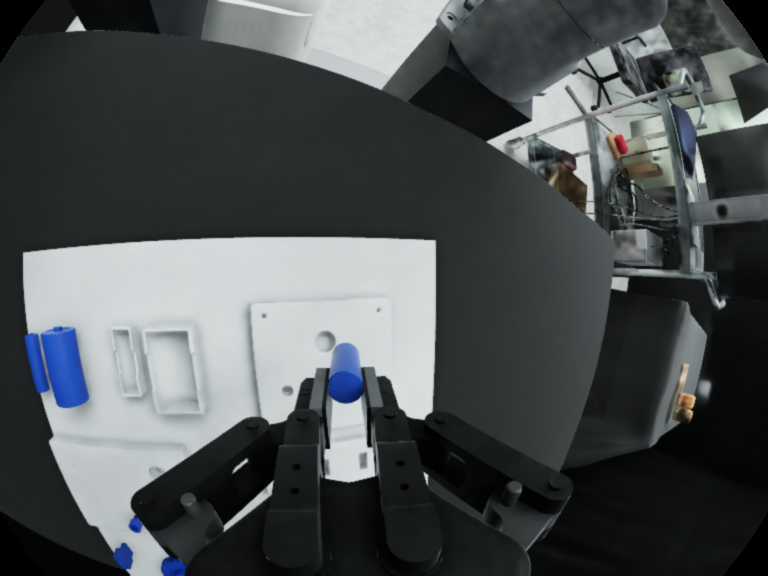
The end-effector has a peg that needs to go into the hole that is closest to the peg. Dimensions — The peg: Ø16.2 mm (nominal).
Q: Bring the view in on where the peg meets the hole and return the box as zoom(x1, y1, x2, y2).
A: zoom(270, 300, 400, 430)
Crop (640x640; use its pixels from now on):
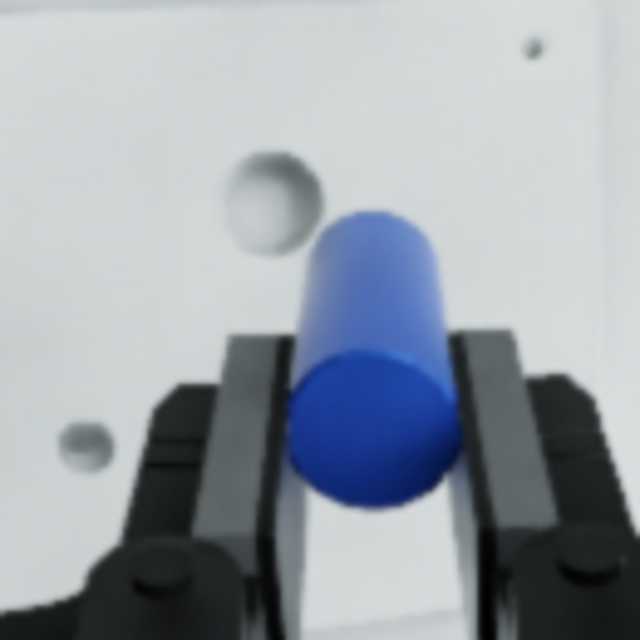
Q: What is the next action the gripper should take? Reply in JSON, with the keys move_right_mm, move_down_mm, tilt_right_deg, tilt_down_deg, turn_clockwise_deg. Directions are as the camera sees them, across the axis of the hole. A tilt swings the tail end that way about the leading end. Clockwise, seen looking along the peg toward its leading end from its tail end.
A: {"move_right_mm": -1.4, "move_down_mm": 4.9, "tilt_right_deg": 15, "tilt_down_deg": -1, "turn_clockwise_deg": 0}
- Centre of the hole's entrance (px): (269, 205)
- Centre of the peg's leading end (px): (372, 273)
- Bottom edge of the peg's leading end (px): (374, 336)
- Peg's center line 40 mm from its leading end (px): (372, 396)
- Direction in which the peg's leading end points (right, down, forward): [-0.12, -0.08, 0.99]
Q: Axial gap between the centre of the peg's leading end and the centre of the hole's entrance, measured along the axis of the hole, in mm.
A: Unclear from this far: probably 43 to 68 mm. A closer look would settle it.
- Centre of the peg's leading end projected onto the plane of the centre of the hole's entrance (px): (277, 174)
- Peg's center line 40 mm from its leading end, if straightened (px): (481, 383)
